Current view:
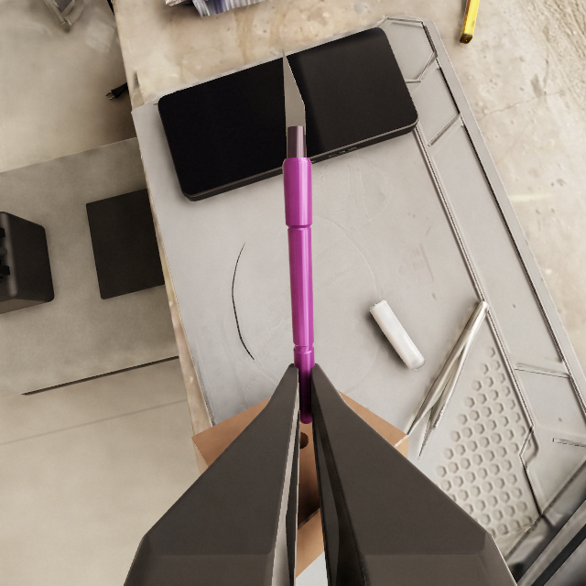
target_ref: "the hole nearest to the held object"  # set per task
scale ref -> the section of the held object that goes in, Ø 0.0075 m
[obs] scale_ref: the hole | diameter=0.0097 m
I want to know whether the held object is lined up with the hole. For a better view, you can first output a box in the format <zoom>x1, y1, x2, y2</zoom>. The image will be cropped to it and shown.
<zoom>240, 380, 370, 510</zoom>
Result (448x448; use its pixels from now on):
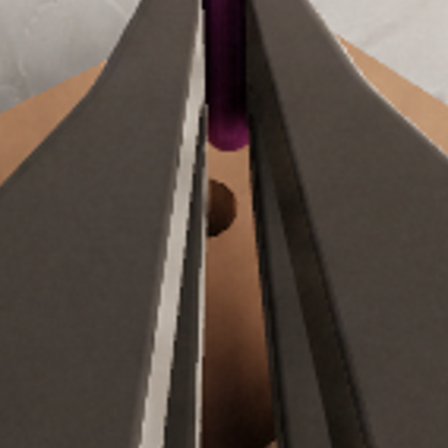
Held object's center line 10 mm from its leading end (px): (226, 62)
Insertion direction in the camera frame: [0.07, 0.95, 0.30]
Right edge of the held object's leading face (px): (260, 133)
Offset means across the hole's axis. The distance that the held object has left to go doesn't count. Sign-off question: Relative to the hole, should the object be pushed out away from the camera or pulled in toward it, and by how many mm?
Out away from the camera, 2.8 mm
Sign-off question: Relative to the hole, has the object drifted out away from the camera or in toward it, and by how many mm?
In toward the camera, 2.8 mm
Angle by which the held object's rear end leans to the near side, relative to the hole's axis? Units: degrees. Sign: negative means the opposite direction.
2
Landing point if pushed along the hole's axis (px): (234, 223)
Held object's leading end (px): (229, 135)
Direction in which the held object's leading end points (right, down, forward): [0.04, 0.94, 0.33]
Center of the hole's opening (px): (197, 207)
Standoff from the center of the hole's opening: 12.6 mm
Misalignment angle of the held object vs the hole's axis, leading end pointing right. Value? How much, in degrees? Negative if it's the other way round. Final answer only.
-1
